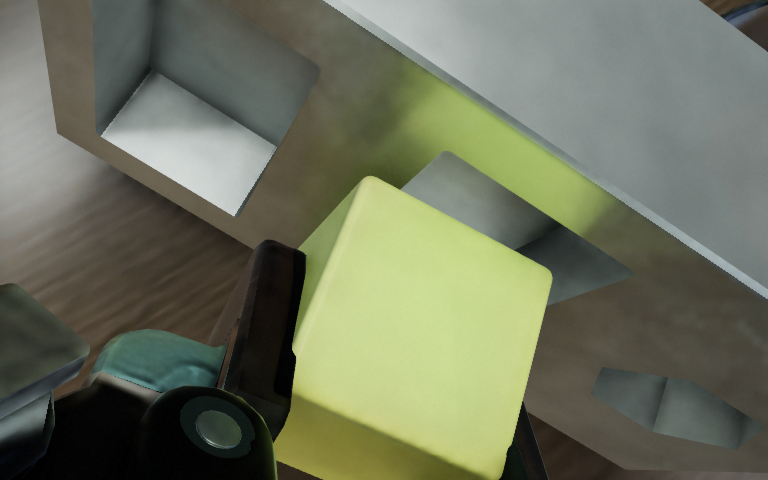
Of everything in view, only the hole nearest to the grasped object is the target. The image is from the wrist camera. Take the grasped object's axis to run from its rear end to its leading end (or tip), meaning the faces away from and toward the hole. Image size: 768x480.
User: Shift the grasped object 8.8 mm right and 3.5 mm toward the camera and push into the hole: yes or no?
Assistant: No. Tilt the grasped object's rear end 6° left, pivoting on its leading end. Then make that move, and guide it straight in.

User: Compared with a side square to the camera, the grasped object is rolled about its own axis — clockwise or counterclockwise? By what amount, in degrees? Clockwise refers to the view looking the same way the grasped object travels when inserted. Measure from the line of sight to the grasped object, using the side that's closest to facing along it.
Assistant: 16° clockwise

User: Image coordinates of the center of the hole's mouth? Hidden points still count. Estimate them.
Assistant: (444, 269)

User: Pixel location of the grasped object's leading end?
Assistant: (380, 279)

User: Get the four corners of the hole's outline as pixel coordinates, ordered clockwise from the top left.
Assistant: (316, 265), (445, 148), (638, 274), (443, 341)

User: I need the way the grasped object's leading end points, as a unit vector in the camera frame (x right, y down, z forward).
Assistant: [0.32, -0.84, 0.43]

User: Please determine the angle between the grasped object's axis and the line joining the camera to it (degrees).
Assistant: 67

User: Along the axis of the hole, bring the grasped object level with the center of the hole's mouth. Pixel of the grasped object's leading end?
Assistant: (393, 253)

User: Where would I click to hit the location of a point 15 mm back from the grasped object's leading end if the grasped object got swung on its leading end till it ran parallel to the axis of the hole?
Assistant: (340, 358)
